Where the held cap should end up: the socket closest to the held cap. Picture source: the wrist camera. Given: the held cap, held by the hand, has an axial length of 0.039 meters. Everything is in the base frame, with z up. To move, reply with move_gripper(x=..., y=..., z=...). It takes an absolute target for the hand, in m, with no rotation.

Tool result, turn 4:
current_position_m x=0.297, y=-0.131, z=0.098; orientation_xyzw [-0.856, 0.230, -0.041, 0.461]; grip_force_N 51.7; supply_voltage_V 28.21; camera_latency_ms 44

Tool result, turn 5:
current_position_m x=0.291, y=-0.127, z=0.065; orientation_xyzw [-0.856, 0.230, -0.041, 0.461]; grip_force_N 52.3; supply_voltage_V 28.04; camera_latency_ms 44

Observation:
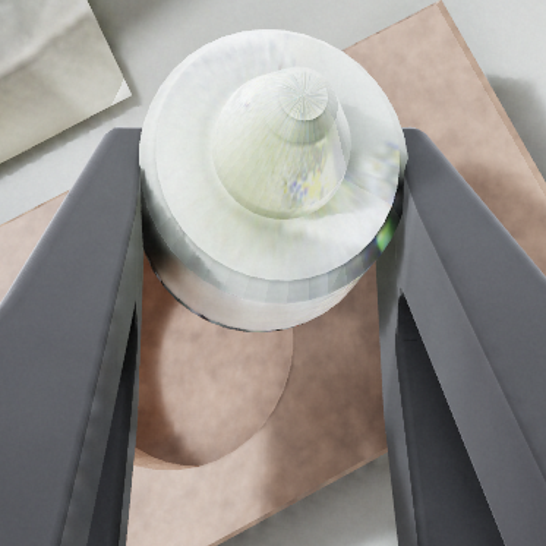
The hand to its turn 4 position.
move_gripper(x=0.297, y=-0.131, z=0.098)
